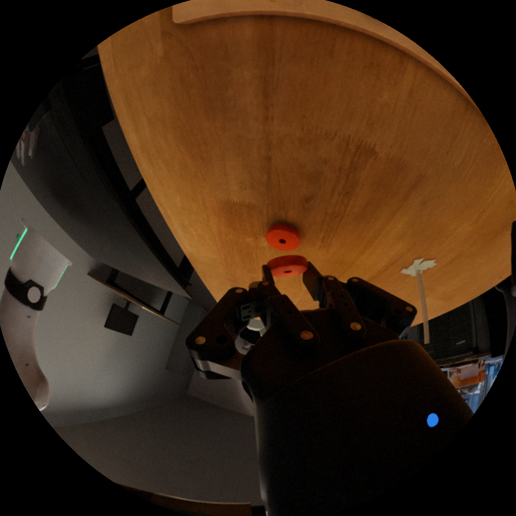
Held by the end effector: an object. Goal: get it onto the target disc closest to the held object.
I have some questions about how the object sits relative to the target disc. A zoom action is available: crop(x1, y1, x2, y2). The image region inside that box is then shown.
crop(230, 180, 340, 290)
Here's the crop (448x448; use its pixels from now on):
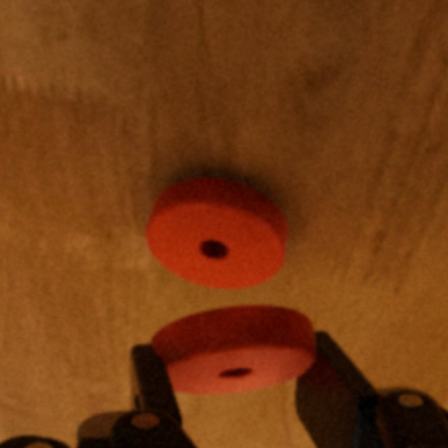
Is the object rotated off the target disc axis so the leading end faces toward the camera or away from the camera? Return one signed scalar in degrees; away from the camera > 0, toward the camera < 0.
-10.5
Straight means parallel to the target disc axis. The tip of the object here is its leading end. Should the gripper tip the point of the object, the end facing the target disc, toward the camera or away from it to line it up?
Away from it
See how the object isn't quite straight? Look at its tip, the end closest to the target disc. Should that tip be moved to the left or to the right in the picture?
Right
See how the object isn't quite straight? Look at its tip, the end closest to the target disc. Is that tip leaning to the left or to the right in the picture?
Left
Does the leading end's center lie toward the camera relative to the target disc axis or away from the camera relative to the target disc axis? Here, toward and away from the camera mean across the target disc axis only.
Toward
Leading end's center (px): [230, 333]
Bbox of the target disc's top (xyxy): [144, 203, 283, 290]
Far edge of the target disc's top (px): [207, 289]
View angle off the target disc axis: 53.8 deg
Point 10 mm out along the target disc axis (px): [207, 281]
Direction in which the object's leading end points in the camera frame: [-0.07, -0.93, 0.35]
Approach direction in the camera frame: [0.25, -0.84, 0.49]
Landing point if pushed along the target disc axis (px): [250, 229]
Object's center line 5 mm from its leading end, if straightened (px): [227, 352]
